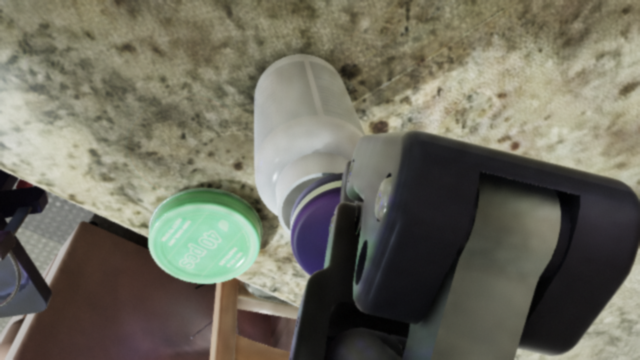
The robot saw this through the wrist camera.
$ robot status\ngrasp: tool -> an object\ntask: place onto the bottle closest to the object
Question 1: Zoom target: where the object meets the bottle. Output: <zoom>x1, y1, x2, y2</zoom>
<zoom>260, 30, 480, 250</zoom>
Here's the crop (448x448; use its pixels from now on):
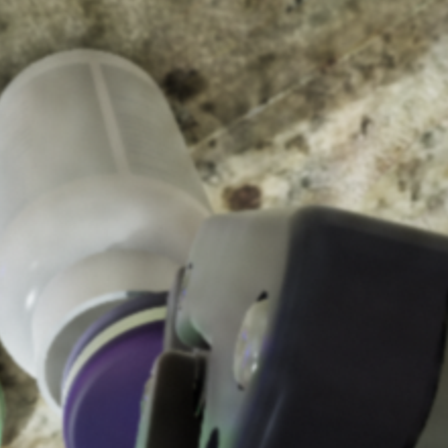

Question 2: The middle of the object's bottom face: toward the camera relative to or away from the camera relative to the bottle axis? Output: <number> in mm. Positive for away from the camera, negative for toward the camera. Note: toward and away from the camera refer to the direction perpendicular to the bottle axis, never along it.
3

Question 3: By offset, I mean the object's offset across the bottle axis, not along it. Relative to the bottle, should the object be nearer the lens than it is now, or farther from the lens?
Nearer

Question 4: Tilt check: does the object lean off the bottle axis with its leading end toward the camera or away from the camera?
away

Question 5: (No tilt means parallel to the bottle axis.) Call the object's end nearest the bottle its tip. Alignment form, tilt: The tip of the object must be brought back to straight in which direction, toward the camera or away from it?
The tip must be brought back 8° toward the camera.

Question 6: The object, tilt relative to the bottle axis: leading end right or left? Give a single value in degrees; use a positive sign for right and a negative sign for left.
2
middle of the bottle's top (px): (128, 367)
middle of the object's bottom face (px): (172, 387)
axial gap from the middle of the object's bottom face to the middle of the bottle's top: 5 mm
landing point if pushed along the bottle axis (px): (167, 370)
